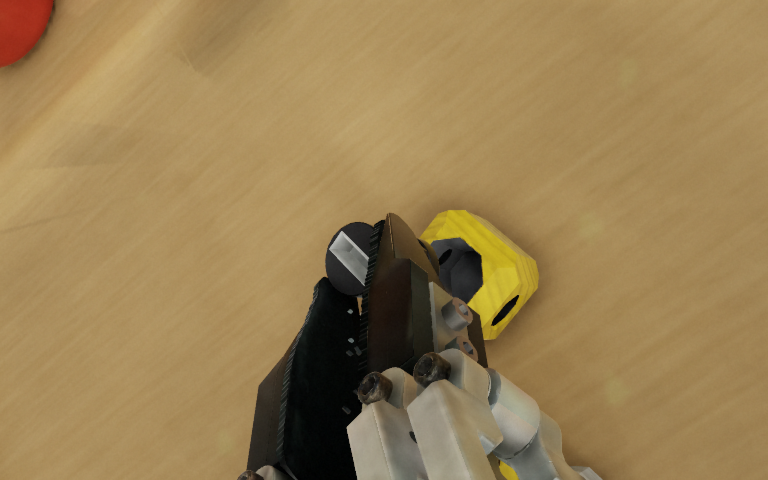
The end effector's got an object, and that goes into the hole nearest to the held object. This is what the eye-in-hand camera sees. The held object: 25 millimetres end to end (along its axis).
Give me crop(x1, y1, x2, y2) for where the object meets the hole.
crop(330, 150, 570, 390)
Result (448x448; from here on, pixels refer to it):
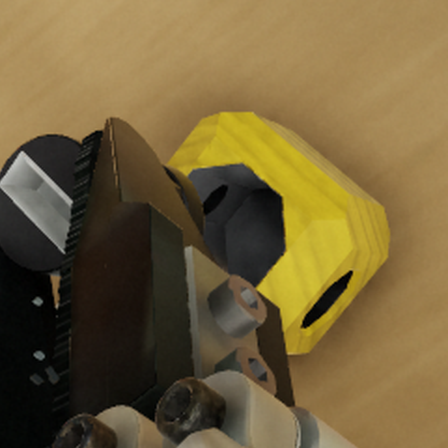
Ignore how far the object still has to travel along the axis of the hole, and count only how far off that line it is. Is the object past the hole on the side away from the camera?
Yes
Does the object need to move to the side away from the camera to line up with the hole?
No
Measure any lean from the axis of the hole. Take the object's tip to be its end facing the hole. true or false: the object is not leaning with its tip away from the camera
true
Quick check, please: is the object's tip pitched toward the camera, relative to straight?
Yes
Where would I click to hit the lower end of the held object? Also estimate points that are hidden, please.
(156, 227)
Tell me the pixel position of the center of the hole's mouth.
(221, 229)
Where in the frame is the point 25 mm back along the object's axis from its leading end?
(45, 203)
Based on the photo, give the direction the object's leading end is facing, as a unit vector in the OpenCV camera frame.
[0.57, 0.15, 0.81]
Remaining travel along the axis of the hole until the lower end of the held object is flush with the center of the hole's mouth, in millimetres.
7.5 mm
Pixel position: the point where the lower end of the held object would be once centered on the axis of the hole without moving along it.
(201, 224)
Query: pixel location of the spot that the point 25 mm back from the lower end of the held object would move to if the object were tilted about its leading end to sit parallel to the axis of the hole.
(75, 209)
